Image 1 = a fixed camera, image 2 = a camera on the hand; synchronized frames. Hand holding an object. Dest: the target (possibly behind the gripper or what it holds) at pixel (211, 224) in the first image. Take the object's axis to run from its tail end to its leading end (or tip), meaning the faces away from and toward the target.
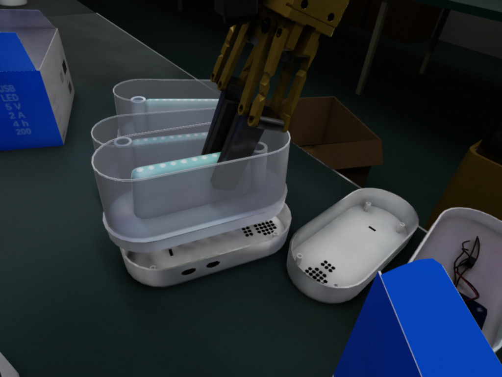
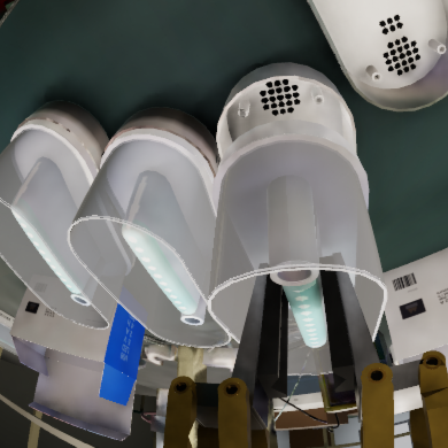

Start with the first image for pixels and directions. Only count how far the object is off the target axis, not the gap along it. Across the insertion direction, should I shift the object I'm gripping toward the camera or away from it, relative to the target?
I should shift it away from the camera.
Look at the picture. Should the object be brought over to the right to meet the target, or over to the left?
right
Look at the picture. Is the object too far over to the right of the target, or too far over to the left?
left
